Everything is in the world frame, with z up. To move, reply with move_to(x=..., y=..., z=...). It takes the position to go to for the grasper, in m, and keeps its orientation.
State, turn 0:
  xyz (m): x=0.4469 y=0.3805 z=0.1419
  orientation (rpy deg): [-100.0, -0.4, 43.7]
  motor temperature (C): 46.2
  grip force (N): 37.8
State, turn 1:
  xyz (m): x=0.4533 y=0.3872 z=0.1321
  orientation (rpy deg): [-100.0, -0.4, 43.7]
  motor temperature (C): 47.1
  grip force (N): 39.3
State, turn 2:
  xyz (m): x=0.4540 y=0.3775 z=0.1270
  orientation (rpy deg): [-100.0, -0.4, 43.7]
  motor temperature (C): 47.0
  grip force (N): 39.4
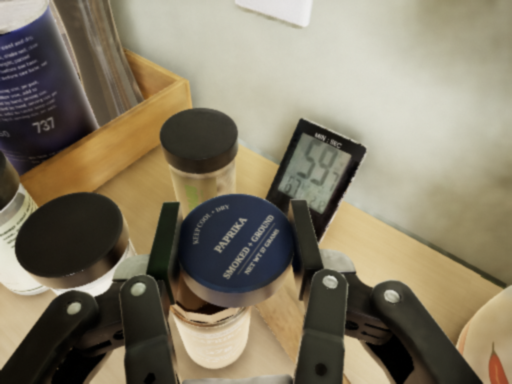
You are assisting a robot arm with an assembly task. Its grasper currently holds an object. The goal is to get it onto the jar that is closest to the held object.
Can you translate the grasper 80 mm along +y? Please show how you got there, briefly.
Now at x=0.4540 y=0.3775 z=0.1270
Move by x=0.0000 y=0.0800 z=0.0000
x: 0.4540 + 0.0000 = 0.4540
y: 0.3775 + 0.0800 = 0.4575
z: 0.1270 + 0.0000 = 0.1270
=> move_to(x=0.4540, y=0.4575, z=0.1270)
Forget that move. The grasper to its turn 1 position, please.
move_to(x=0.4533, y=0.3872, z=0.1321)
